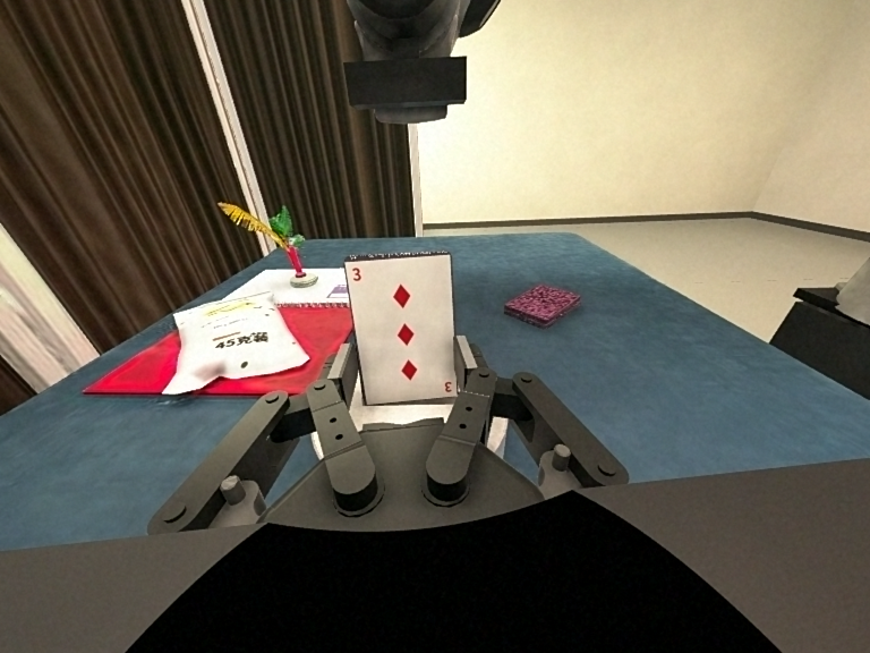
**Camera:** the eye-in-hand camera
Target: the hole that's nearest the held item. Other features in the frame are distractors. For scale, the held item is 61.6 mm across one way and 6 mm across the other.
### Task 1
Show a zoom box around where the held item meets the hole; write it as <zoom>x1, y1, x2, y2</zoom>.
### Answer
<zoom>290, 200, 500, 410</zoom>
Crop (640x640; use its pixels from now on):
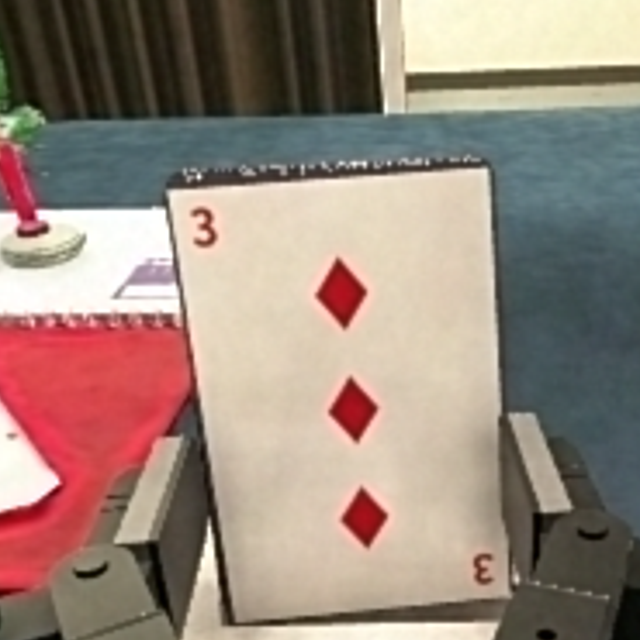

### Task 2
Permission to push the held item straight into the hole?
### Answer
Not yet. Tilt the held item's upper end 13 degrees towards the camera, pivoting on its bottom. Twist it 5 degrees clockwise, as seen from its upper end. Then push it straight in.
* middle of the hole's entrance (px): (369, 607)
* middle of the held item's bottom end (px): (370, 606)
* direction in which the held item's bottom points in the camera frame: [0.05, 0.95, 0.29]
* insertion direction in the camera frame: [0.04, 0.86, 0.51]
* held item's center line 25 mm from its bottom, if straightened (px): (360, 513)
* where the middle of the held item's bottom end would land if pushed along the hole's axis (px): (370, 607)
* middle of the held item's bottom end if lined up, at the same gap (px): (369, 605)
